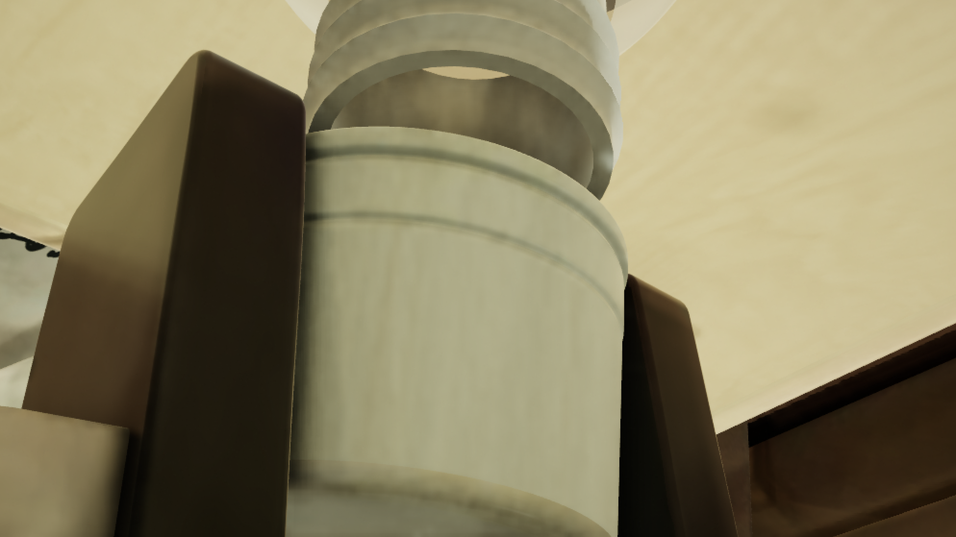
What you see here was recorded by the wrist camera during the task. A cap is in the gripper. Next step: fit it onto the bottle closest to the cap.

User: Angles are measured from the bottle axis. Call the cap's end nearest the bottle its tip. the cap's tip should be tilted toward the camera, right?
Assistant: no

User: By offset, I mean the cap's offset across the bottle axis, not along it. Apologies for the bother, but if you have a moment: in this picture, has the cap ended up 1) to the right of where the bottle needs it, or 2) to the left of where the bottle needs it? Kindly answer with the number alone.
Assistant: 2

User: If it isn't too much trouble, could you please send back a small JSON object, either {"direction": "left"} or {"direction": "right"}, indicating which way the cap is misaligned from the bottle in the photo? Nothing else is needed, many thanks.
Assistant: {"direction": "left"}

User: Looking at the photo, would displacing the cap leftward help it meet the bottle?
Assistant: No
